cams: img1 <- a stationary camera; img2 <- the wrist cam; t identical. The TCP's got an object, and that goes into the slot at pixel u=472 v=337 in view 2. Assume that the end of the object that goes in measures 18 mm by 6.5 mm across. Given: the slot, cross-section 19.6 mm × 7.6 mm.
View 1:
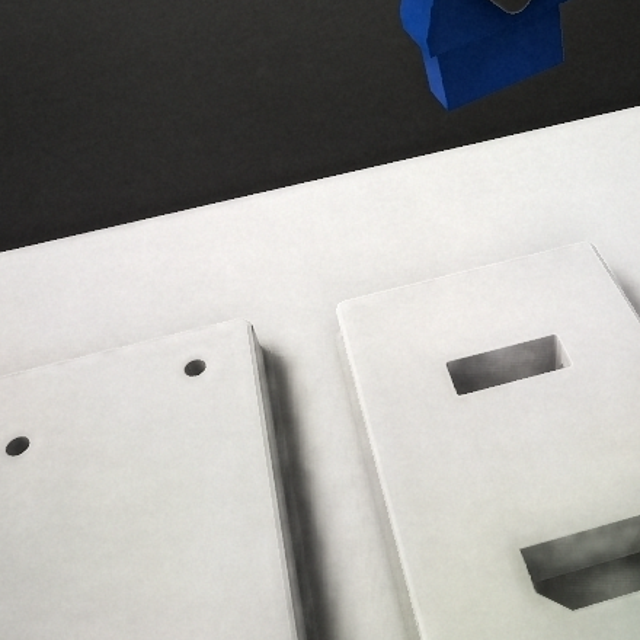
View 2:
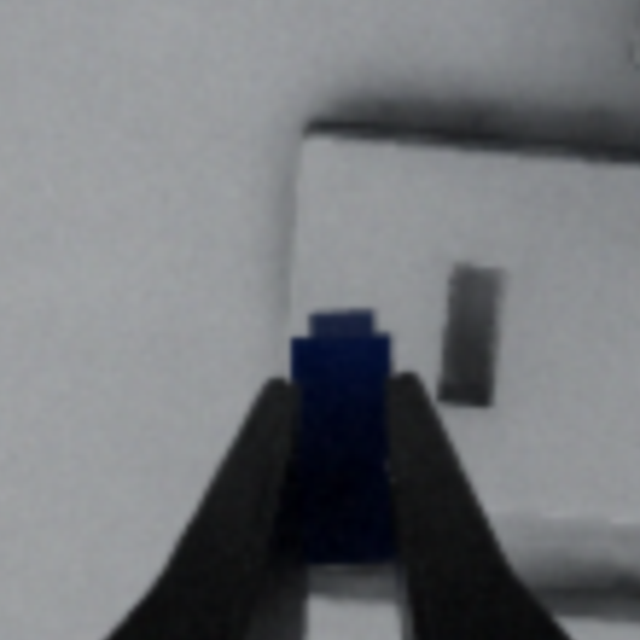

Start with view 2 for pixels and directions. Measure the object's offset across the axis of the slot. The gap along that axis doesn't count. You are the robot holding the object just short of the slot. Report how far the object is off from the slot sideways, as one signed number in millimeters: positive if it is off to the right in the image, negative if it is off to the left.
-15.7 mm

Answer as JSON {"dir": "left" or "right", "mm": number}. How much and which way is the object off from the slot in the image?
{"dir": "left", "mm": 15.7}

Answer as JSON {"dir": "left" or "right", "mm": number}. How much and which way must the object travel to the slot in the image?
{"dir": "right", "mm": 15.7}

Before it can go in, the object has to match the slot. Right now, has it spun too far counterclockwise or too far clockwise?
counterclockwise

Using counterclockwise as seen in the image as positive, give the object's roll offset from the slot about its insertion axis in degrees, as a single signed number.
8.0

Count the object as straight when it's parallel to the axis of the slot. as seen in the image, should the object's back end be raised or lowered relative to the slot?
it should be raised.

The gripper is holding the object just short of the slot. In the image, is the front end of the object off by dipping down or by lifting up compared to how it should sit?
up

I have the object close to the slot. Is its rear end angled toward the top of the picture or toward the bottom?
Bottom

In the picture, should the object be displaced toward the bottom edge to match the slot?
Yes

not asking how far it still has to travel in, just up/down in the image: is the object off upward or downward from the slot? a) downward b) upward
b

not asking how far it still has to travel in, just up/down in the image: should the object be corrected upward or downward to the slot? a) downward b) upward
a
